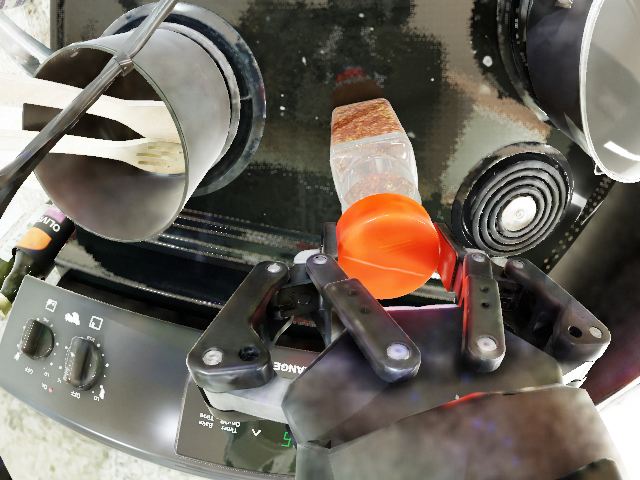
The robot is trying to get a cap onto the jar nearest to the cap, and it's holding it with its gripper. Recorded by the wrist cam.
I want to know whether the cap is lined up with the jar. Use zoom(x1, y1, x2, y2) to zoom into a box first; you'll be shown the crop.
zoom(300, 150, 450, 300)
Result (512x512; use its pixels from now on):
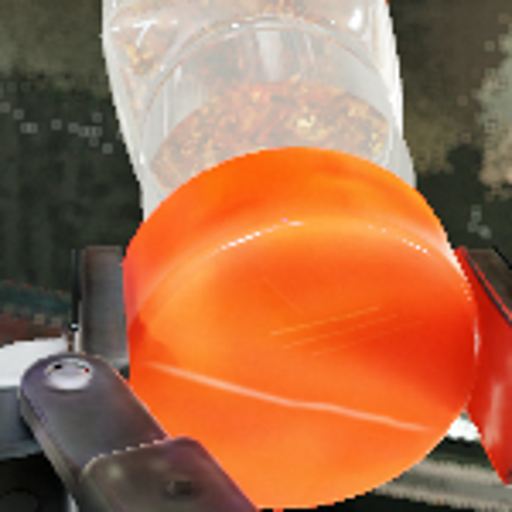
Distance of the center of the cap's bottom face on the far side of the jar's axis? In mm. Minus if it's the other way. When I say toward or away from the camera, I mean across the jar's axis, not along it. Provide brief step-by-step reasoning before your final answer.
Leading end at (285, 298), jar at (280, 202)
Gap along the axis ≈ 26.0 mm
Pushed straight on, it lands at (269, 205)
Its miss has a component of 0.9 px farther from the camera
Scale that way ≈ 4.45 px/mm
Offset = 0.9 / 4.45 = 0.2 mm
=> +0.2
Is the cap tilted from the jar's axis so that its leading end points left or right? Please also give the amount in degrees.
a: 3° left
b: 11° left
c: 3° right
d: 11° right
a
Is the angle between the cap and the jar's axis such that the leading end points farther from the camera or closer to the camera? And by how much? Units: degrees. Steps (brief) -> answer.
If it were straight, the cap would be seen about 41° from end-on
It's seen about 36° from end-on
Its rear end leans 41 - 36 = 5° closer to the camera, so its leading end points farther from the camera
=> Farther, 5°
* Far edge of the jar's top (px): (297, 305)
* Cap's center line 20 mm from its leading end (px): (304, 375)
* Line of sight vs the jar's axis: 36°
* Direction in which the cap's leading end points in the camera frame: [0.02, -0.58, 0.82]
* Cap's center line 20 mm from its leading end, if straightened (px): (299, 385)
